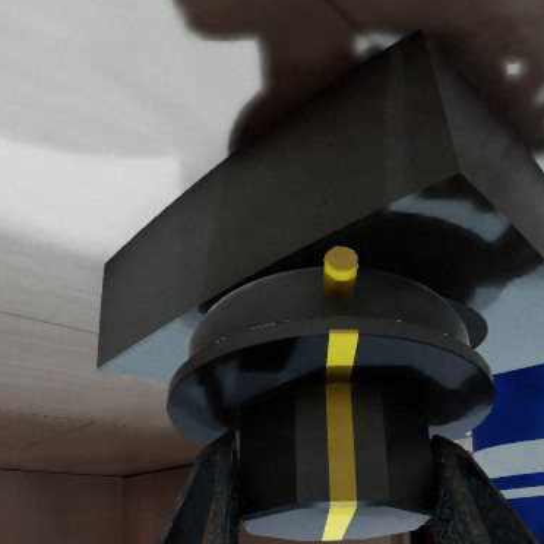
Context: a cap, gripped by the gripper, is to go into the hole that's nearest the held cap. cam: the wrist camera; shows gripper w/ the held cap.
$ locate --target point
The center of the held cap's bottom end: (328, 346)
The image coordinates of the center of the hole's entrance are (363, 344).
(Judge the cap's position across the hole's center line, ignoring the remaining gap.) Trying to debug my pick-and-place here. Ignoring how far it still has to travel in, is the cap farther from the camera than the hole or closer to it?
Closer
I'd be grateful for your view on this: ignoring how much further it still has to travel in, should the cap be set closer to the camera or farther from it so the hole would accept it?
farther
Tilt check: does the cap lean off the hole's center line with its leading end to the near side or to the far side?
far side
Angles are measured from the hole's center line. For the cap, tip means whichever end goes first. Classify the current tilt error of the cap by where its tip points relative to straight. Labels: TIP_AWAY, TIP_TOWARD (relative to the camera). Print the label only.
TIP_AWAY
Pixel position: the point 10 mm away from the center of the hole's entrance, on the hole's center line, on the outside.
(365, 374)
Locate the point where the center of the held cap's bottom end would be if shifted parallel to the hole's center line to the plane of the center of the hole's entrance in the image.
(325, 303)
